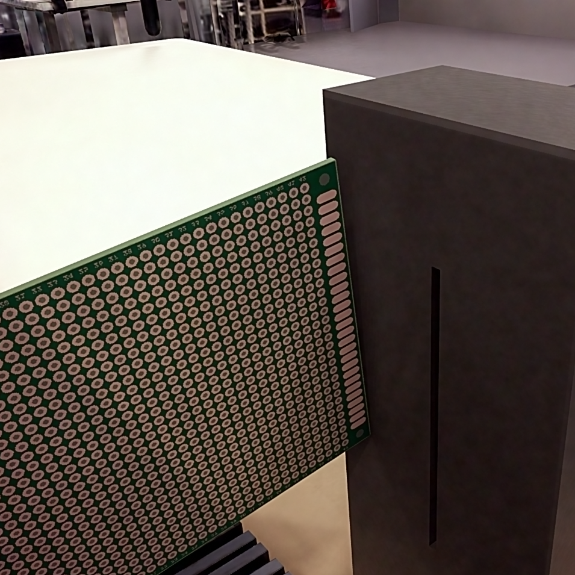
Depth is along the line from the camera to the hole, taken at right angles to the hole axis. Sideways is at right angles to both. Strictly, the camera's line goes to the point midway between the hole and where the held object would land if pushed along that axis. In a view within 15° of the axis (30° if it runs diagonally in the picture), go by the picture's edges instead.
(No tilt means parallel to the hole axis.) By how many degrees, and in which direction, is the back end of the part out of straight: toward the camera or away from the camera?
7.7°, away from the camera
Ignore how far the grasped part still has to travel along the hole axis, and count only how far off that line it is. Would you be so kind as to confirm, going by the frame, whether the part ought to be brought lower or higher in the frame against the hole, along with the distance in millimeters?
Lower, 30.8 mm
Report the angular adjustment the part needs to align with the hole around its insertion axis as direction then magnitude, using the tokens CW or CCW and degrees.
CCW 4.9
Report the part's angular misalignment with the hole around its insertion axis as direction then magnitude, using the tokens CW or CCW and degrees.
CW 4.9
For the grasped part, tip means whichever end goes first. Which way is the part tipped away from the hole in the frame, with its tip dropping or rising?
rising
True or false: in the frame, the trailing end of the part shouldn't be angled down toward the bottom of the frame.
True
